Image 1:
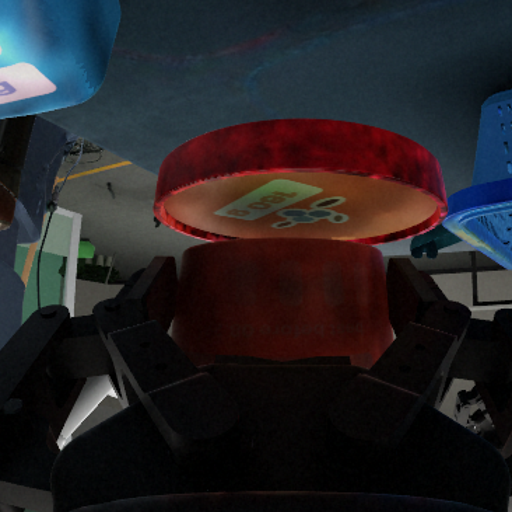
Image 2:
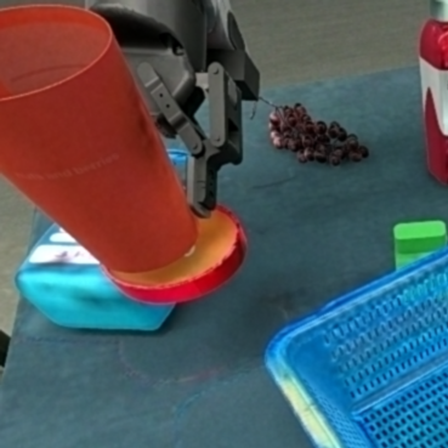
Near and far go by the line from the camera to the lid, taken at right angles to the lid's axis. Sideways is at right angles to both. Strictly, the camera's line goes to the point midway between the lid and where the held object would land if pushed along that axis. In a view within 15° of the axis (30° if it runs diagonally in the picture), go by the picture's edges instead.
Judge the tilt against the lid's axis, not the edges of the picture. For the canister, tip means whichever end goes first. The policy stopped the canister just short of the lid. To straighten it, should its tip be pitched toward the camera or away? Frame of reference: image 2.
Its tip should be pitched toward the camera.

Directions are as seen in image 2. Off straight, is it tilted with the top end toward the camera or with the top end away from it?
Top toward

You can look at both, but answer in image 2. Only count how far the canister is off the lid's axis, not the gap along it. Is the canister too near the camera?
Yes

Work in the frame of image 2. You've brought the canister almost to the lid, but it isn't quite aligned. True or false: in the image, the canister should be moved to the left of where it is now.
False
